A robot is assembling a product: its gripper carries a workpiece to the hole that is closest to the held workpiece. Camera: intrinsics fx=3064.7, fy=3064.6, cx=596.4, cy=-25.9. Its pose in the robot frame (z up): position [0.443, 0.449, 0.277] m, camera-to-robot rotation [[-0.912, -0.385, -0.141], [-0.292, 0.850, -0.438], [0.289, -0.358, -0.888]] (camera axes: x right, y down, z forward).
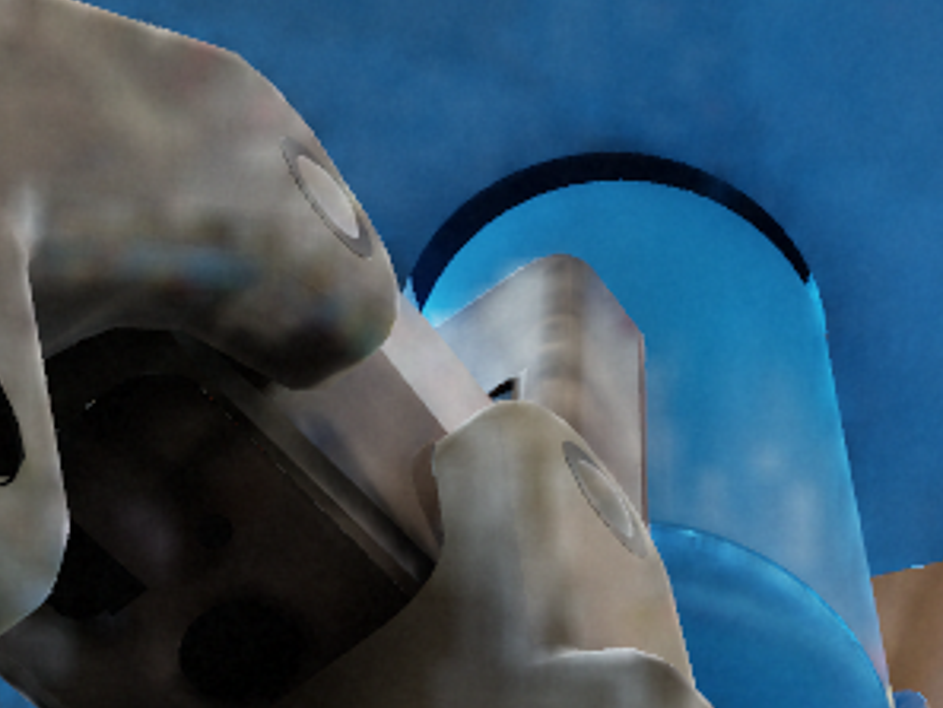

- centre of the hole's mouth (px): (610, 350)

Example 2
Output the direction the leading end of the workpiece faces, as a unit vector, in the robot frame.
[-0.06, -0.62, -0.78]

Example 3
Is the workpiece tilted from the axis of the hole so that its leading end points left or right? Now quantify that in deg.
right, 1°

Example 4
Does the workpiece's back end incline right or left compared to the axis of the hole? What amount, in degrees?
left, 1°

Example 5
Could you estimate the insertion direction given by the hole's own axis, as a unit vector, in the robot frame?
[0.00, -0.70, -0.71]

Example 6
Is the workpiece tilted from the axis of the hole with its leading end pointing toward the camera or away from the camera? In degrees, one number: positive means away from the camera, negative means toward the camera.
7

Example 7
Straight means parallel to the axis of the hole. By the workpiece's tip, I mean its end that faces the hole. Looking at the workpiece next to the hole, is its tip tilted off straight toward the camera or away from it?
Its tip is tilted off away from the camera.
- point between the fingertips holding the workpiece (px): (626, 606)

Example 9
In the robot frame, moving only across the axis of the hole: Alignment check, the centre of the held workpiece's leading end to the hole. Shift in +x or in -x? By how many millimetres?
+x, 1 mm
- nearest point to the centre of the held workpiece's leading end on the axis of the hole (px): (611, 380)
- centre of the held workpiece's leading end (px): (620, 379)
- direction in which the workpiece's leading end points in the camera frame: [0.01, -0.22, 0.97]
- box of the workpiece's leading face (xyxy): [412, 179, 828, 572]
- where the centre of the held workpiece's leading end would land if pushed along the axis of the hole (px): (619, 349)
